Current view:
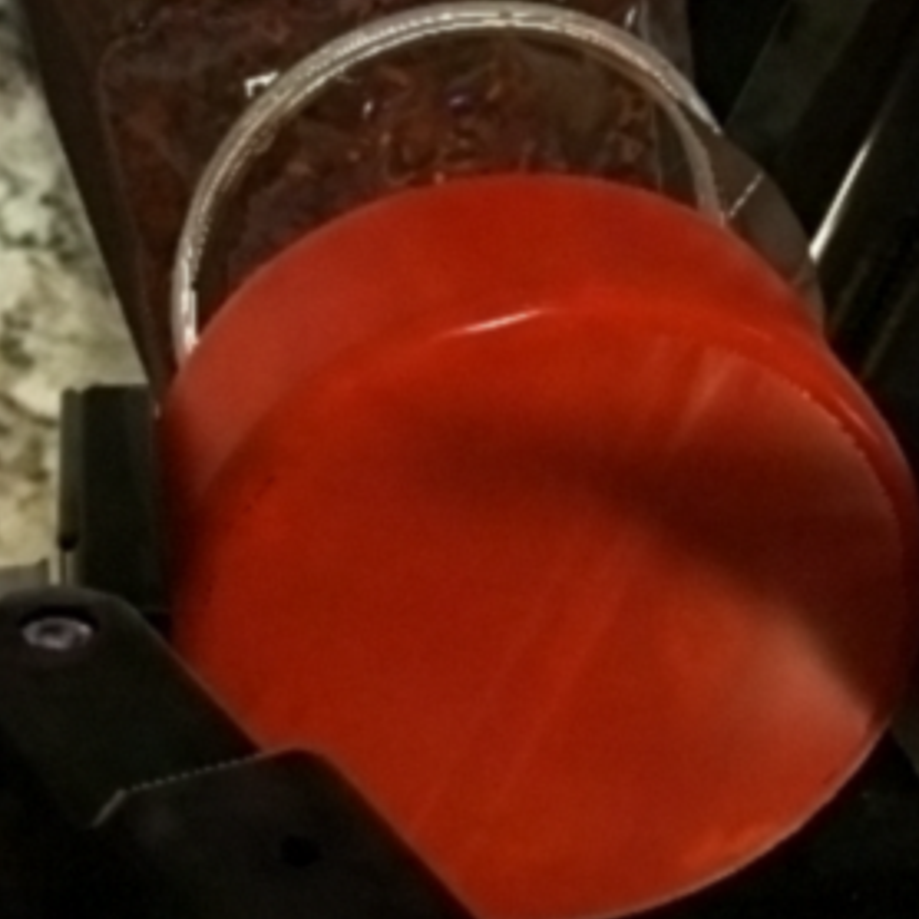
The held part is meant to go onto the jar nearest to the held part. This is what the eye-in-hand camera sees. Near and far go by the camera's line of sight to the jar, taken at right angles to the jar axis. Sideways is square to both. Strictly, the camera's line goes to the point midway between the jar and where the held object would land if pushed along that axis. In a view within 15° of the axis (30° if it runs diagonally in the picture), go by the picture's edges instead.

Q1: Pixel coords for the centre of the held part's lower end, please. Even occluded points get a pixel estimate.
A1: (490,488)
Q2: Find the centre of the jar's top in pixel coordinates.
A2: (539,388)
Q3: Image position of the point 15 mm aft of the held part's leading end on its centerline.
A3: (529,592)
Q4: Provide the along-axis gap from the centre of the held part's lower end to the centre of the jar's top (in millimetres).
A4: 6.3
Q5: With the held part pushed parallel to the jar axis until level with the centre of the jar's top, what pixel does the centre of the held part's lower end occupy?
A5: (466,449)
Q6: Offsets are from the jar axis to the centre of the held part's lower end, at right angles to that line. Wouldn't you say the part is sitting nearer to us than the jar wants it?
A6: No
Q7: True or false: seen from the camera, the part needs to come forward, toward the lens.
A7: True
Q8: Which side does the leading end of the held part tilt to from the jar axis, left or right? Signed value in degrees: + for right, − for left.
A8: 6
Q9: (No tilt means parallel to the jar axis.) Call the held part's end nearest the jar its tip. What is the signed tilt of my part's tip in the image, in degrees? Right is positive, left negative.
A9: 6°
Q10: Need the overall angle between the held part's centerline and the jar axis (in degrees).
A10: 7
